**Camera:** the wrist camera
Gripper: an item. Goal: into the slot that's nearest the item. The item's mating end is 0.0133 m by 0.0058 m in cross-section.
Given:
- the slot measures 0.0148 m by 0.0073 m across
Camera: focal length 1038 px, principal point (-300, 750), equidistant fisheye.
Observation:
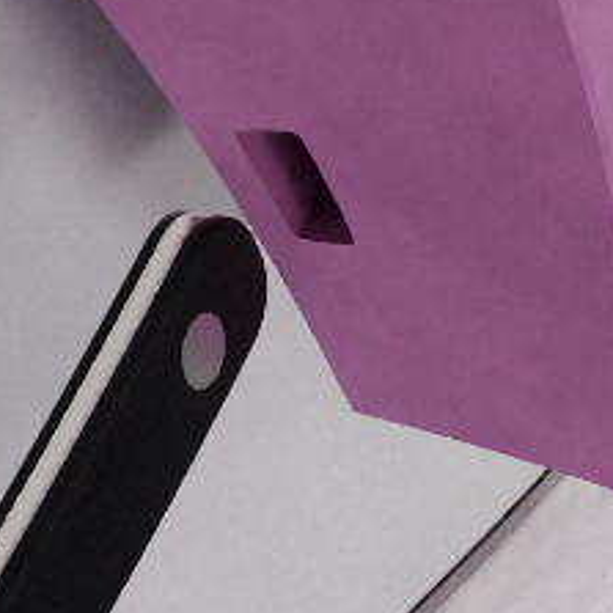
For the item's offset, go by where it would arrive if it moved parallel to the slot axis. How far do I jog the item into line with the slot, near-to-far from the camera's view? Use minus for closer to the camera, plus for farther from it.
+3 mm
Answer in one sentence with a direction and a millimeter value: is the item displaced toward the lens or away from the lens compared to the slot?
It is displaced 3 mm toward the lens.
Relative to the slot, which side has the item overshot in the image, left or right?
Left
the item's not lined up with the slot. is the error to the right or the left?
to the left
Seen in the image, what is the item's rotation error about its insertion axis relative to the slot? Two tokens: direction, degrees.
clockwise 4
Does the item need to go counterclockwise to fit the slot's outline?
Yes
